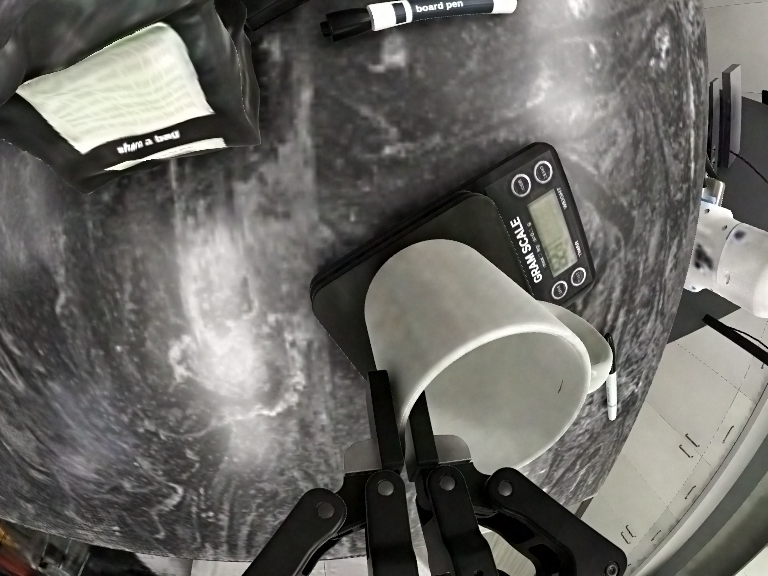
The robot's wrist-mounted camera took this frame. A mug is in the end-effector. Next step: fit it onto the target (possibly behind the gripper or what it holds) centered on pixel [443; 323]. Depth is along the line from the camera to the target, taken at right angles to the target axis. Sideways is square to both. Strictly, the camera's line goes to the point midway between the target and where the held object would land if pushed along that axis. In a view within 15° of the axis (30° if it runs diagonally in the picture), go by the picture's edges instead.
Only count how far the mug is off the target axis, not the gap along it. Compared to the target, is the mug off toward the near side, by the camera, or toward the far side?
Toward the near side, 23.9 mm.
